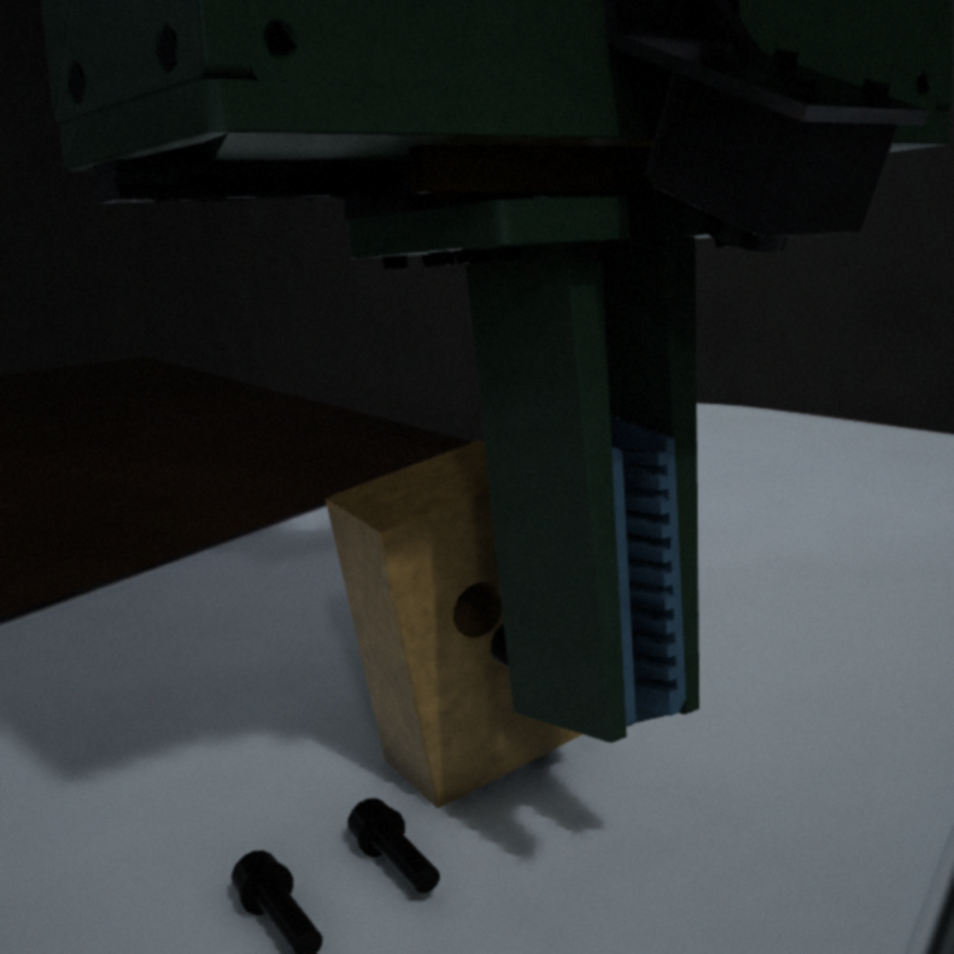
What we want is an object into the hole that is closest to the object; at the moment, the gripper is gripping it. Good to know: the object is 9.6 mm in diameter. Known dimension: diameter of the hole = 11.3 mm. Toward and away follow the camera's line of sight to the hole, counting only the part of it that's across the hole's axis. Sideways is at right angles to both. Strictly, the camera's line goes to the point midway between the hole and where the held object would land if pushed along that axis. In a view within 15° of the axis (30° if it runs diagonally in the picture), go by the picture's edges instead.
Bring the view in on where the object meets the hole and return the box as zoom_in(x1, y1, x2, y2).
zoom_in(440, 540, 600, 700)
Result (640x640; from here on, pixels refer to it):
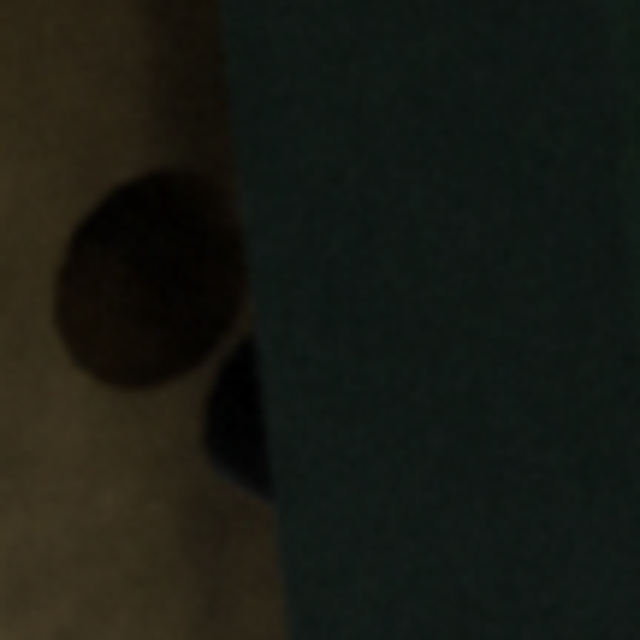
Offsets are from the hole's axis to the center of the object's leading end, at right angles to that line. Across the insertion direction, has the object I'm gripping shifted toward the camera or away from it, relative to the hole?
It has shifted away from the camera.
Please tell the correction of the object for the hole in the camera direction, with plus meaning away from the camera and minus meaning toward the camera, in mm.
-1.6 mm
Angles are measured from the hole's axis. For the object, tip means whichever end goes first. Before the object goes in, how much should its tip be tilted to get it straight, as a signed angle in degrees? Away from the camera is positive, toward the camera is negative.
+7.2°
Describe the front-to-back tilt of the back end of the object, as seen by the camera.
Leaning away from the camera
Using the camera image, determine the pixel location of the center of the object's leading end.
(270, 405)
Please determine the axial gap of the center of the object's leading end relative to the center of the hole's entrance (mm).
10.4
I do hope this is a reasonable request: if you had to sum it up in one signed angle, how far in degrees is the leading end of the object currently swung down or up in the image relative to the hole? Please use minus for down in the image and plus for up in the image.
-5.4°
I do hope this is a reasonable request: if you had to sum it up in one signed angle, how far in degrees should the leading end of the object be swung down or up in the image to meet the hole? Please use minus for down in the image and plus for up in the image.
+5.4°
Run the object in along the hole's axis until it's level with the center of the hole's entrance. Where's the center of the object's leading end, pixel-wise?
(154, 329)
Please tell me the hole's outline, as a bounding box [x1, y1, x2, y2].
[55, 168, 253, 389]
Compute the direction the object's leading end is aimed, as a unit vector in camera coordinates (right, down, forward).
[-0.64, -0.23, 0.73]
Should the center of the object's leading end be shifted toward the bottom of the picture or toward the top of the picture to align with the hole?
up
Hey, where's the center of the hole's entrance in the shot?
(155, 279)
